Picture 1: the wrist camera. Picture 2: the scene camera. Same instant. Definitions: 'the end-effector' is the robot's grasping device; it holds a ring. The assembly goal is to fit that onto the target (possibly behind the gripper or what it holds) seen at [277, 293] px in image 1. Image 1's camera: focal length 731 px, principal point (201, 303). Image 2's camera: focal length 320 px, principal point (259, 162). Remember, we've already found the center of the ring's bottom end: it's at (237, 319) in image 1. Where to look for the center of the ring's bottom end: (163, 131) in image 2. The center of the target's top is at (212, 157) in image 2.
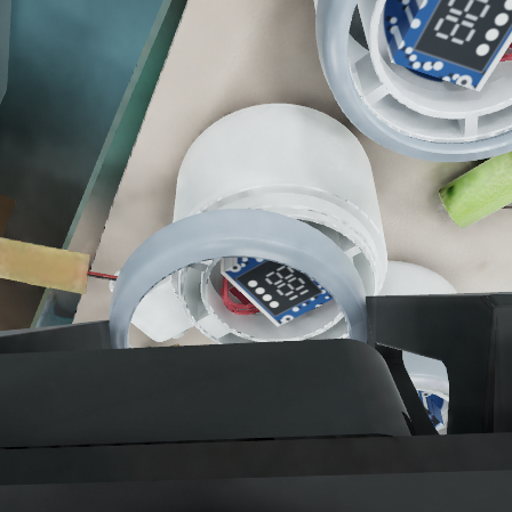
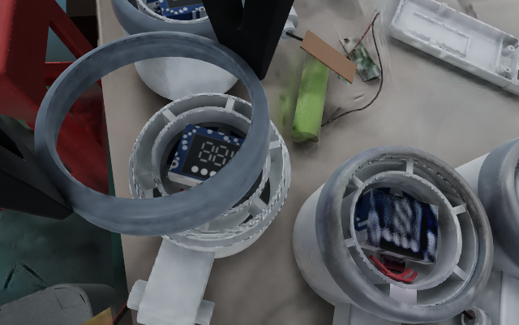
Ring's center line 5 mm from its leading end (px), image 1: (237, 333)
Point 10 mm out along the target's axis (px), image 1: (279, 320)
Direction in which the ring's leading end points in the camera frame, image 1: [0.04, -0.59, 0.81]
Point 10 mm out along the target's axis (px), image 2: (211, 145)
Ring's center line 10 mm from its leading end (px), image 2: (155, 109)
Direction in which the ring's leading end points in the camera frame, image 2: [-0.04, 0.47, 0.88]
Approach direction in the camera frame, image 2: [-0.13, 0.36, 0.93]
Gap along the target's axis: 18 mm
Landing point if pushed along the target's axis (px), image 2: (171, 155)
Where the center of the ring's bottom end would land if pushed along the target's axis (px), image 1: (238, 269)
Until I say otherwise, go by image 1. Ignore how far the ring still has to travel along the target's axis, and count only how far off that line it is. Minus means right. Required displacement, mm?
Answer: -10 mm
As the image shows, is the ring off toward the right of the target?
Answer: No
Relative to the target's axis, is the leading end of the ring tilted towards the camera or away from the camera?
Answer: Away
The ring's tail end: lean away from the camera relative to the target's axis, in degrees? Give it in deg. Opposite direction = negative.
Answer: -8.5
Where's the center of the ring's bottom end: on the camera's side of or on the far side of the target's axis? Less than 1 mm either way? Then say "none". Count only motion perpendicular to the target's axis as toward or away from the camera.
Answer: Camera's side
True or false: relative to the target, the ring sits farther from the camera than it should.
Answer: False
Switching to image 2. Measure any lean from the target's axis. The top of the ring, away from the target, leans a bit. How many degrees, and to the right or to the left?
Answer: 3.2° to the left
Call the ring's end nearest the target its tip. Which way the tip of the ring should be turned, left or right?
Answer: It should be turned to the left.
